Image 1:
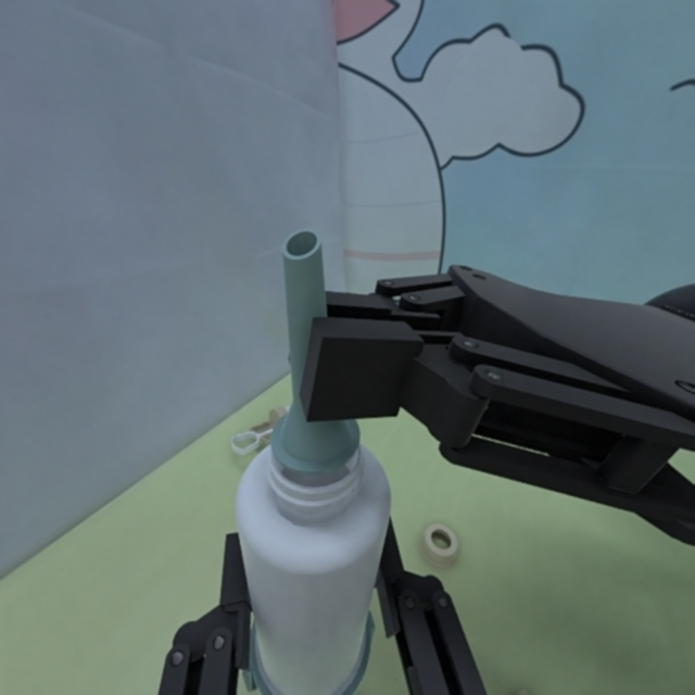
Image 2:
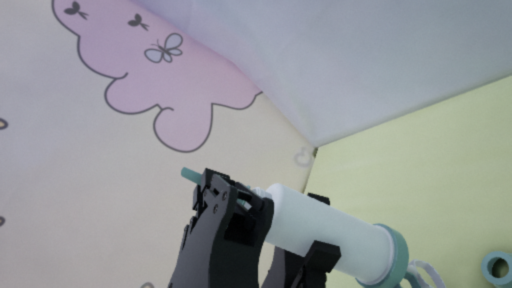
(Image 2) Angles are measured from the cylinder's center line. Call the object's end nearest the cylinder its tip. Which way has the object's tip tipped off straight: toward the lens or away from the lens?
Toward the lens, by 3.5°.
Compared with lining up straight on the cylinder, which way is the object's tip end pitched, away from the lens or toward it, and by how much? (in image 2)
Toward the lens, 3.5°
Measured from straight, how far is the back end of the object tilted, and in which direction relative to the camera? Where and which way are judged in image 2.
3.5°, away from the camera
